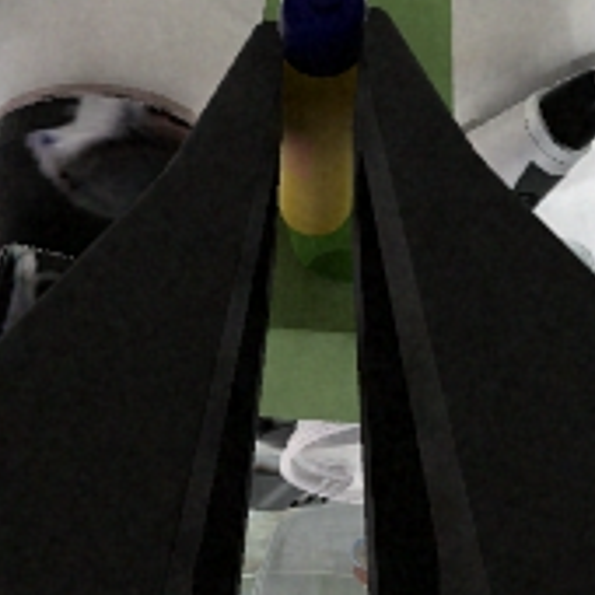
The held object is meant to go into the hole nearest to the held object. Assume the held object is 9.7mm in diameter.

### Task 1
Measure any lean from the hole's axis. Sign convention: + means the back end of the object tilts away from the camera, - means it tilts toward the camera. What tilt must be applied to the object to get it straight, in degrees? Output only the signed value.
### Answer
-3
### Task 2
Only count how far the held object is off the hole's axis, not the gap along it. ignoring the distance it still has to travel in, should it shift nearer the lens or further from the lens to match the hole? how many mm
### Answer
nearer the lens, 0.8 mm
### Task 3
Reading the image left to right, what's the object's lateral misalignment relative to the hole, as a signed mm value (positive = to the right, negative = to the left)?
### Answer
-4.1 mm
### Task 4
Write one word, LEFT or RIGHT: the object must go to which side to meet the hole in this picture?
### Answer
RIGHT
